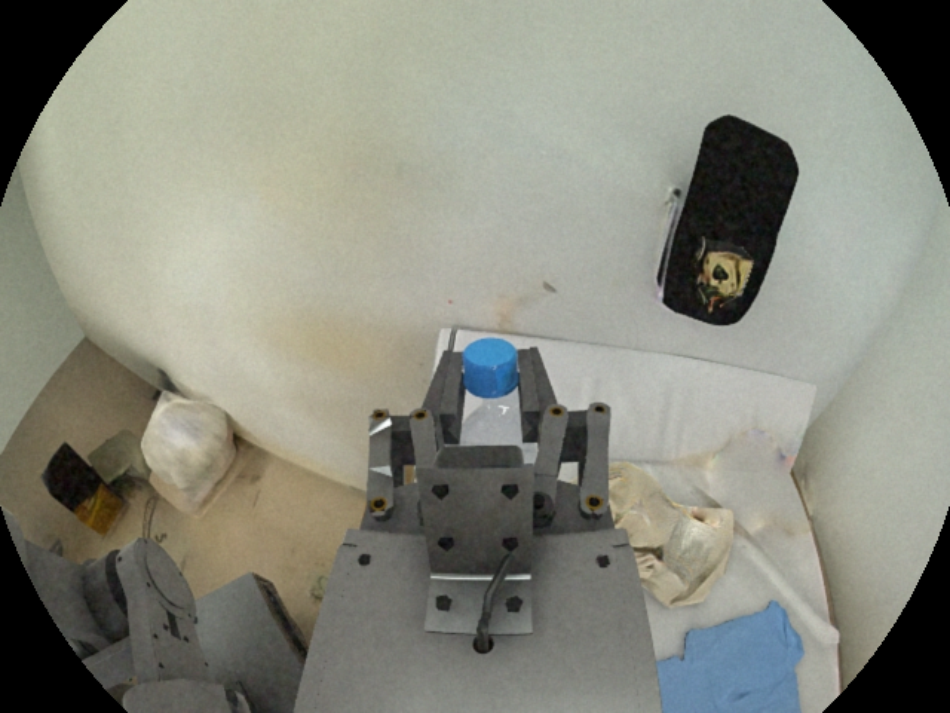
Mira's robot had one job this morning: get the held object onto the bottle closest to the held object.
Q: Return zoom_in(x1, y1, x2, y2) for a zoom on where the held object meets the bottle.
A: zoom_in(410, 300, 560, 450)
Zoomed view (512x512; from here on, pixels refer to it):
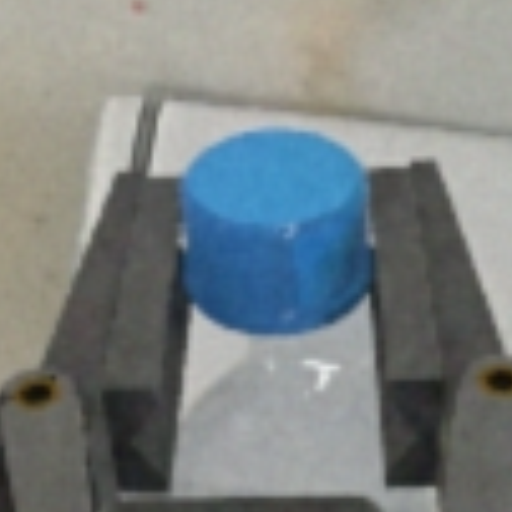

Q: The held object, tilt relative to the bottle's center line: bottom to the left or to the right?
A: Right
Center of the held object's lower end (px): [278, 273]

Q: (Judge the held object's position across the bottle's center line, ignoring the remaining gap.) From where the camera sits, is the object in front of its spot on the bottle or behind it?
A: behind

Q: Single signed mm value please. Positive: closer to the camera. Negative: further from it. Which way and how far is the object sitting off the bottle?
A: -6.2
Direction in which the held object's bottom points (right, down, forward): [0.07, 0.82, 0.57]
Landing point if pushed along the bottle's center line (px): [274, 302]
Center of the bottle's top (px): [322, 335]

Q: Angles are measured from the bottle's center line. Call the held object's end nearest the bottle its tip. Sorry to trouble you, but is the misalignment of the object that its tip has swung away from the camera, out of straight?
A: No

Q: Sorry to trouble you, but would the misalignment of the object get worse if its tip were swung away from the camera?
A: No
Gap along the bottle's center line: 7.5 mm
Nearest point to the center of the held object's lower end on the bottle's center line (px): [327, 307]
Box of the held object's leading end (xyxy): [184, 217, 371, 336]

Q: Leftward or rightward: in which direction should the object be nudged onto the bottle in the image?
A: Rightward
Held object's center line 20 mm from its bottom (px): [273, 178]
